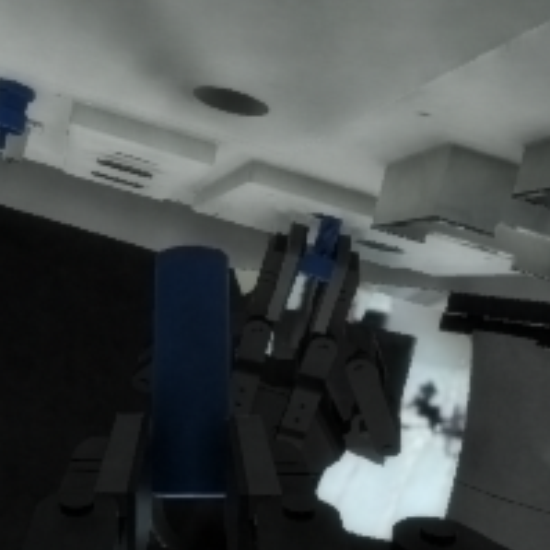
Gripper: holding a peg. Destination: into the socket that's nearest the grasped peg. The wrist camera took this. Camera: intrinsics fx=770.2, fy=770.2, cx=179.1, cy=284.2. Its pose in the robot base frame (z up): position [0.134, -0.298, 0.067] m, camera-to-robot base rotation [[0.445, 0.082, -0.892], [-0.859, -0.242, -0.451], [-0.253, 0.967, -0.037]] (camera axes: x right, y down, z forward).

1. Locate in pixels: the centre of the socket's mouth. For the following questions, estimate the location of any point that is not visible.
[230, 102]

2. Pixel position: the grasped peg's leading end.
[192, 256]

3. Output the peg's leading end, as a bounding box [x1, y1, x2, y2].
[155, 244, 228, 267]

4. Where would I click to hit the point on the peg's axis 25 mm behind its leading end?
[191, 370]

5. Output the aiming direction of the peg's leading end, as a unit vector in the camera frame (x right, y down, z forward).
[0.01, -0.96, 0.28]

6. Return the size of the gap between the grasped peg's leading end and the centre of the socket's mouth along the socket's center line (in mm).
34

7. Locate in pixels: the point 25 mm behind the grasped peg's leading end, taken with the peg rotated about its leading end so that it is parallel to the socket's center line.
[162, 368]

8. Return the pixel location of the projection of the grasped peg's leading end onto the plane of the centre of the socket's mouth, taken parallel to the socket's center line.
[230, 108]

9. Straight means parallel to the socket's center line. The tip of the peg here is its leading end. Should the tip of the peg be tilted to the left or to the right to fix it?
The tip should be tilted to the right.

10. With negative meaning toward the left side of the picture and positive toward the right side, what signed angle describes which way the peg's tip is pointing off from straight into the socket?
-13.4°

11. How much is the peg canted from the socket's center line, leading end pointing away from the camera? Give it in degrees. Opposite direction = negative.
14.8

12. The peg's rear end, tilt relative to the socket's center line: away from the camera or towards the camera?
towards

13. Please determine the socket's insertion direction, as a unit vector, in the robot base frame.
[0.00, 0.00, -1.00]

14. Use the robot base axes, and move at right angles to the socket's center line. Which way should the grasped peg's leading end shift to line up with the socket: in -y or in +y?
+y

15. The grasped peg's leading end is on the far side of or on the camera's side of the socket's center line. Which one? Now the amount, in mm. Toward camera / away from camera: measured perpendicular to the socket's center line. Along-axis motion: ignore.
5 mm to the far side

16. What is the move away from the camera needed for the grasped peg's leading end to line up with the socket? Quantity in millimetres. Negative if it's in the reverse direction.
-5

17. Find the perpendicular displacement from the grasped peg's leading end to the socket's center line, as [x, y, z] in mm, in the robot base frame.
[3.9, 2.4, 0.0]

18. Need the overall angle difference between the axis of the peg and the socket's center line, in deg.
19.9
